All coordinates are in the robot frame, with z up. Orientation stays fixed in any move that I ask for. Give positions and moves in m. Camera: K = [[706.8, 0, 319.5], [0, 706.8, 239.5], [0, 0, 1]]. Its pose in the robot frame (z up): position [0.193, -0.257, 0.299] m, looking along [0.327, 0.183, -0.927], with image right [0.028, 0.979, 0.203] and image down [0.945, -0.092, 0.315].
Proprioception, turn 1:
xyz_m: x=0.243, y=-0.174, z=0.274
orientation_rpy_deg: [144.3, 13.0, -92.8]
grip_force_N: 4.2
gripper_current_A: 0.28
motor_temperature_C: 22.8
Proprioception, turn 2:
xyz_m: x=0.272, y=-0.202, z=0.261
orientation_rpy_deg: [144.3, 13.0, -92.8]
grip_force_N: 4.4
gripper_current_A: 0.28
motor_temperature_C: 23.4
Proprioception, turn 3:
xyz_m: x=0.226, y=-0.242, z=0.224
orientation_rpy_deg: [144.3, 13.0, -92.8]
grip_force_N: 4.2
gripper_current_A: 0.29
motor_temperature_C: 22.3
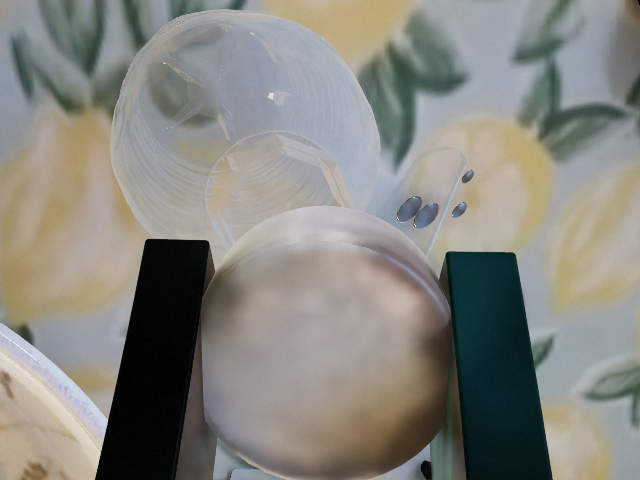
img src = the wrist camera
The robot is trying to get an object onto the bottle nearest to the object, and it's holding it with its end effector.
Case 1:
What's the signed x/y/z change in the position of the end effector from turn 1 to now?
x=-0.017, y=-0.068, z=-0.050
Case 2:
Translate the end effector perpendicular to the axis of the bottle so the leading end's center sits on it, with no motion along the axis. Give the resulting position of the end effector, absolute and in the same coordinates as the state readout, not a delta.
x=0.223, y=-0.242, z=0.224
